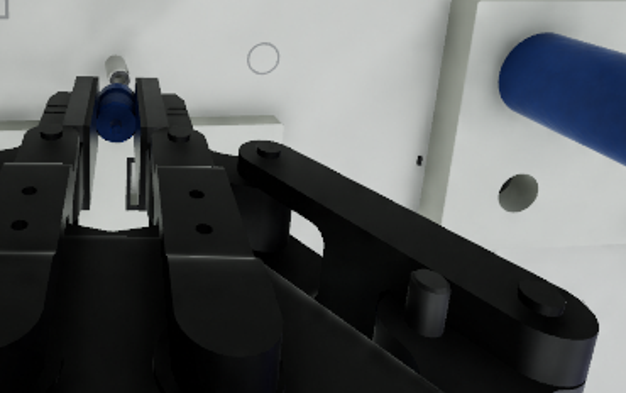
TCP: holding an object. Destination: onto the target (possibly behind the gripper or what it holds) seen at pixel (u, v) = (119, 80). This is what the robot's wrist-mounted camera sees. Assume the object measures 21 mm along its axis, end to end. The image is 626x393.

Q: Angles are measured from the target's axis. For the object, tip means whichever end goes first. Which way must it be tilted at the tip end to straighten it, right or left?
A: left

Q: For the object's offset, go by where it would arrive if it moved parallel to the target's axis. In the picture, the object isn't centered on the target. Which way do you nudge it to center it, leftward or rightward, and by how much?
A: Rightward, 2.8 mm

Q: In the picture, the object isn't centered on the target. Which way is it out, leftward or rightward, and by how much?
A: Leftward, 2.8 mm
